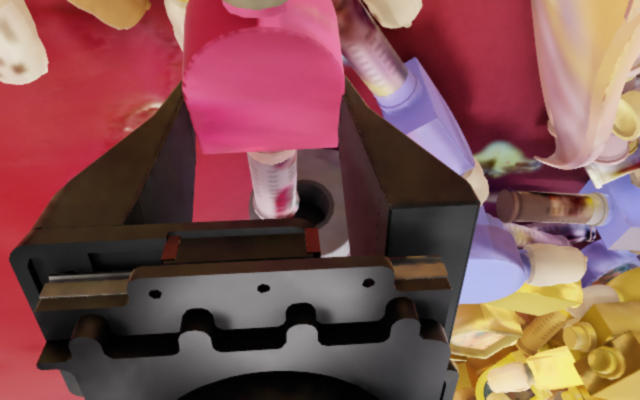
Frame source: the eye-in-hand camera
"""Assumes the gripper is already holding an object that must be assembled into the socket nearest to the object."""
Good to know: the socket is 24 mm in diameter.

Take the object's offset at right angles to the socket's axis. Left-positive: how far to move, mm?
-14.7 mm

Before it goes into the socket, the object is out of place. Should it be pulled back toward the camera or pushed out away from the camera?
Pulled back
